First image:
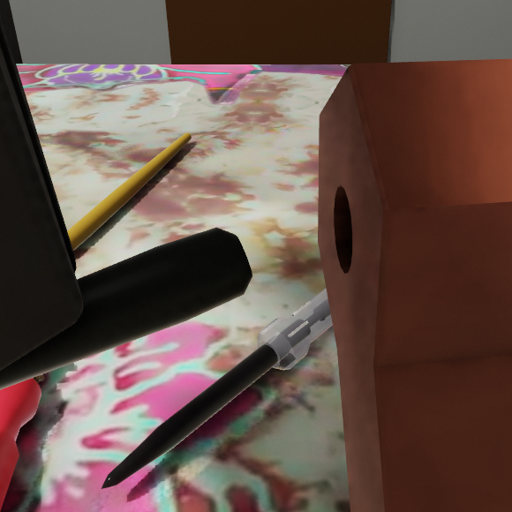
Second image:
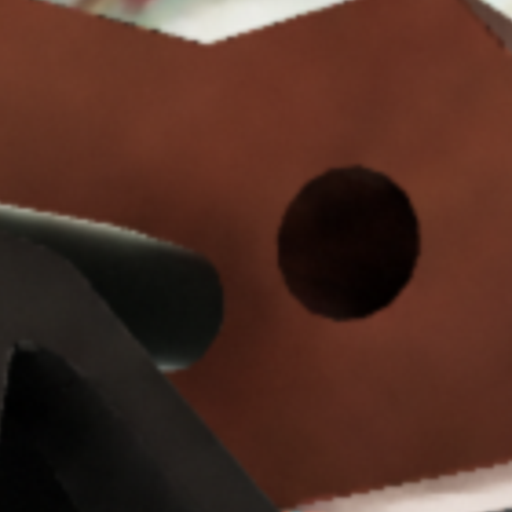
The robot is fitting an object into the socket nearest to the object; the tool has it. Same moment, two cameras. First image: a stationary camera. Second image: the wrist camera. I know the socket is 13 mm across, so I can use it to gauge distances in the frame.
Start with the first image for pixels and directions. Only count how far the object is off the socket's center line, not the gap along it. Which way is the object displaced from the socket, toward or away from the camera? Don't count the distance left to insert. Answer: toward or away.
toward
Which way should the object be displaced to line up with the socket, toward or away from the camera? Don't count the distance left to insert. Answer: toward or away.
away
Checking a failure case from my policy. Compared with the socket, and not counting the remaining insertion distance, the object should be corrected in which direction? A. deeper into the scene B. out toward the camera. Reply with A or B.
A
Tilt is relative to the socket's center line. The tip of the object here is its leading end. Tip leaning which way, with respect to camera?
Away from the camera.
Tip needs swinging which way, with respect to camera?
Toward the camera.
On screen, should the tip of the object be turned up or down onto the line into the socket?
down
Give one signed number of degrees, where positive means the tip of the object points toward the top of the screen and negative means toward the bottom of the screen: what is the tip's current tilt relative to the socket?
17
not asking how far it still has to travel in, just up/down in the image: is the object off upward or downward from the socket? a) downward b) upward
a
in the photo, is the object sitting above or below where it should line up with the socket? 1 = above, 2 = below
2
